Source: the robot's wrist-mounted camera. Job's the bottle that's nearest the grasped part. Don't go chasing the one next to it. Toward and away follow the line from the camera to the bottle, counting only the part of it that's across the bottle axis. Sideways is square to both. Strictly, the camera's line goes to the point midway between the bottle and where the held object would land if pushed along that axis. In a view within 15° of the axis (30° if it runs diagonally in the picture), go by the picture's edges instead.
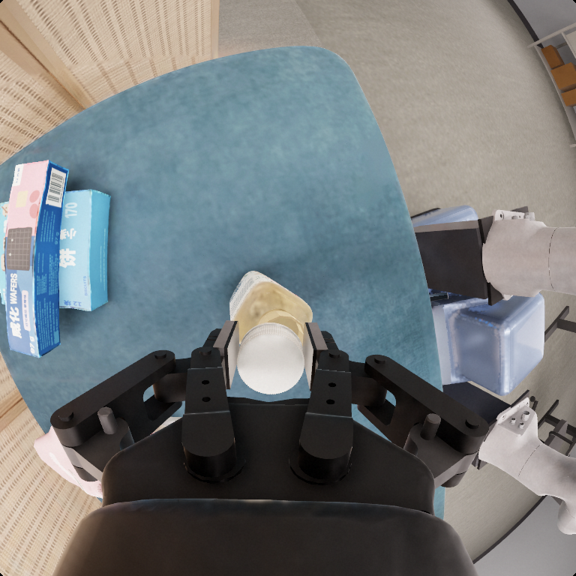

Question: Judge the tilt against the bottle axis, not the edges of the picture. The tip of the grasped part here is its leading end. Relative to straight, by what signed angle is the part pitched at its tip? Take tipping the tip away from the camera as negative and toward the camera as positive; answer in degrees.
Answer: -4°

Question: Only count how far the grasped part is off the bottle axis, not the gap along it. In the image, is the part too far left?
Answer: Yes

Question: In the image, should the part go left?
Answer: No

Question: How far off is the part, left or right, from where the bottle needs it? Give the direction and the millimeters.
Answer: 11 mm left

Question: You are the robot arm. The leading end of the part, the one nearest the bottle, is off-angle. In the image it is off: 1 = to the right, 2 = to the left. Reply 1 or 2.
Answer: 1
